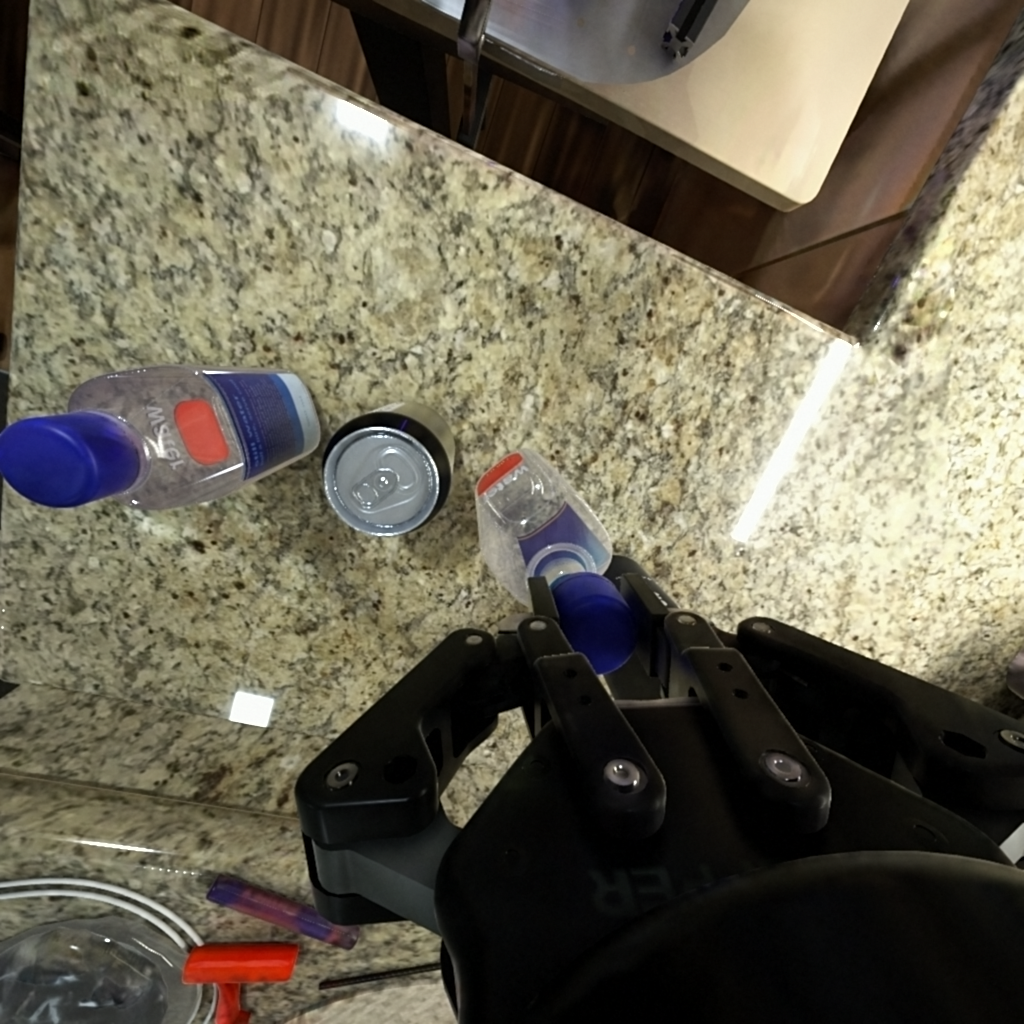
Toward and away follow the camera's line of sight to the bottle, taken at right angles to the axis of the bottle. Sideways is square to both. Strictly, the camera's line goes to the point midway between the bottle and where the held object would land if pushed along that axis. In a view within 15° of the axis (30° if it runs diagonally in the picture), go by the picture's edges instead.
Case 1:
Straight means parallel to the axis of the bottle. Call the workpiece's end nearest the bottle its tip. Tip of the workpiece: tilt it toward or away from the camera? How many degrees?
Toward, 6°

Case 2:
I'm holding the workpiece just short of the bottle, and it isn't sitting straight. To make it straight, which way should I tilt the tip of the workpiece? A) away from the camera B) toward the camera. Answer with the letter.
B

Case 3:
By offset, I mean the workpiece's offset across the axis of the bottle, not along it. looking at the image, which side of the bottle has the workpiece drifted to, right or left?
right
